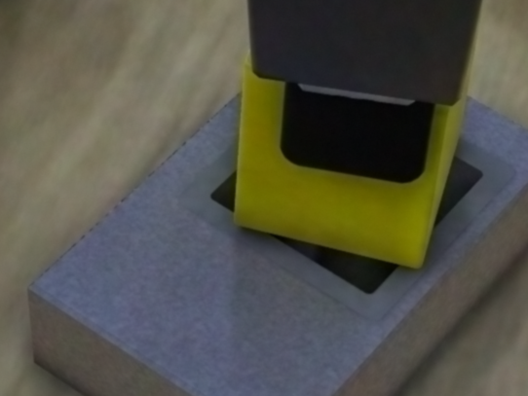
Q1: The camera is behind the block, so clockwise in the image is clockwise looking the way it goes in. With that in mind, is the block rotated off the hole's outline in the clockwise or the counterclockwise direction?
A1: It's rotated off in the counterclockwise direction.

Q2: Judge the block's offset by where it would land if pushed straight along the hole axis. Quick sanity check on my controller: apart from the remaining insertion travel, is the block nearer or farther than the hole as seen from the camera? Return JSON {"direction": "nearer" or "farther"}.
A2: {"direction": "farther"}

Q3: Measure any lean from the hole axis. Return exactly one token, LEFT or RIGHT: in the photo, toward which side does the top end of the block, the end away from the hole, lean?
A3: RIGHT
